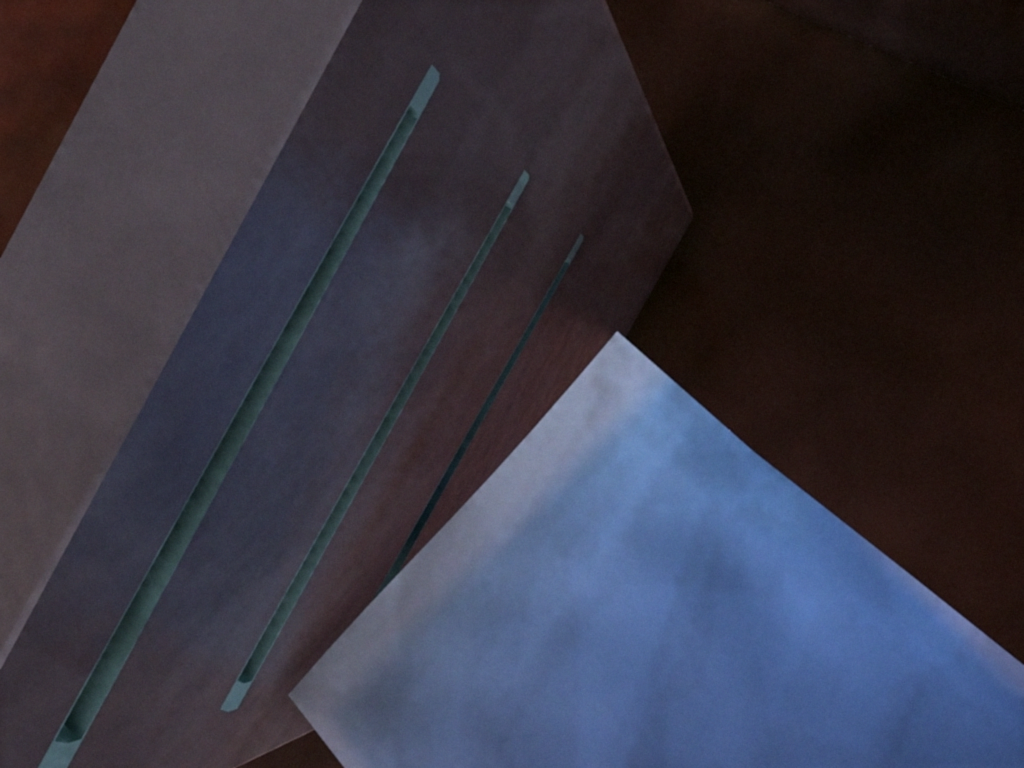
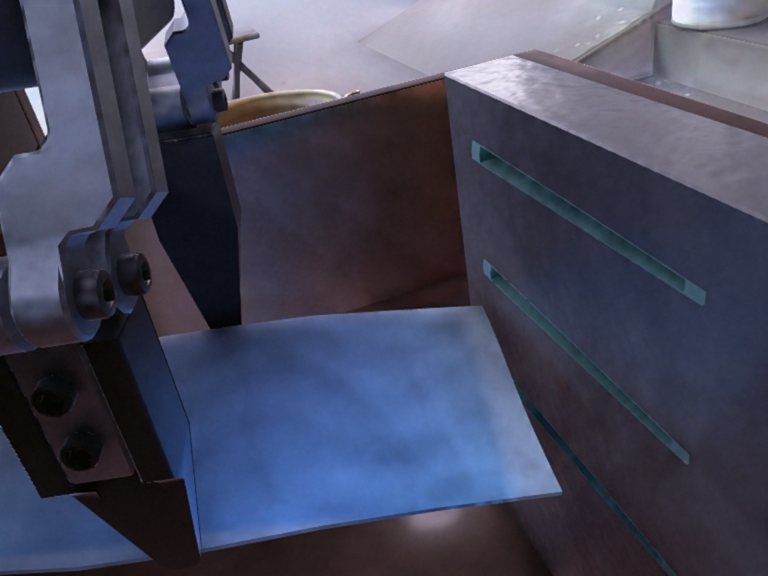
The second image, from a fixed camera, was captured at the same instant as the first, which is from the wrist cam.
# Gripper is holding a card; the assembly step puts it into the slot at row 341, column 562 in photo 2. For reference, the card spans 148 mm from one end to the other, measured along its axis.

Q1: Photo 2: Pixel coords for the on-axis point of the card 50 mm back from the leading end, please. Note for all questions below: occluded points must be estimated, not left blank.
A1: (310, 405)
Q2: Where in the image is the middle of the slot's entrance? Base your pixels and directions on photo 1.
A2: (375, 446)
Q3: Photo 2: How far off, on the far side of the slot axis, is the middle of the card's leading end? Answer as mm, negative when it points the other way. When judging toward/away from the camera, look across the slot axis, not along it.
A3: +11.6
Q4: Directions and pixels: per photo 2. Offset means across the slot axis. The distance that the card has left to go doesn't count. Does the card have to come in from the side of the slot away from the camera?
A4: Yes
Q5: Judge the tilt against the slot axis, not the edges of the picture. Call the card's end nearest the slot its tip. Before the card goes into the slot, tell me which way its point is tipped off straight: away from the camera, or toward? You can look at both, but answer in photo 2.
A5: Toward
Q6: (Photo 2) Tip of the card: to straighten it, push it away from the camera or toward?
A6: Away
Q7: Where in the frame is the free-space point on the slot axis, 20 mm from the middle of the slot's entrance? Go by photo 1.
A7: (499, 525)
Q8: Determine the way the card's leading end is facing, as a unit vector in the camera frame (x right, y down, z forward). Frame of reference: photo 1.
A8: [-0.65, -0.67, 0.35]
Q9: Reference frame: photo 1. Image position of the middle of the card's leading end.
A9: (445, 515)
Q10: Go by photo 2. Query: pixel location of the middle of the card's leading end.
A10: (517, 381)
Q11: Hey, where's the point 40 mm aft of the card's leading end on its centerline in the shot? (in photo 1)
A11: (644, 740)
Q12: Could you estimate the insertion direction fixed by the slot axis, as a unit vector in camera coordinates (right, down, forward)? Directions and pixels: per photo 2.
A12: [0.93, -0.30, 0.20]
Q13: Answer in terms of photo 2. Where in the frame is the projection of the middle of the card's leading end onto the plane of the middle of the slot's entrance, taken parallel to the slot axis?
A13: (552, 369)
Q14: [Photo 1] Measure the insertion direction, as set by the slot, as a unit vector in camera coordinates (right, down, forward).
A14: [-0.83, -0.48, 0.29]
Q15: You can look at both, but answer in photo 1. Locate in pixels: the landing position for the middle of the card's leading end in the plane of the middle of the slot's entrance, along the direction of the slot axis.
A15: (391, 480)
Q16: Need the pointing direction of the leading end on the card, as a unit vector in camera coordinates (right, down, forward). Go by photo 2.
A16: [0.99, -0.11, 0.03]
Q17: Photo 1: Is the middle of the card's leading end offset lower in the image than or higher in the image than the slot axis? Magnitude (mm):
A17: Lower, 2.8 mm
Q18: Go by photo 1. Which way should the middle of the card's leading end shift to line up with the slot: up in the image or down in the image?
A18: Up
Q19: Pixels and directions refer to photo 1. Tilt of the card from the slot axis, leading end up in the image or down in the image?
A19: Up
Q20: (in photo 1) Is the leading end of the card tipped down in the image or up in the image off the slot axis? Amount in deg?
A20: Up, 15.1 degrees
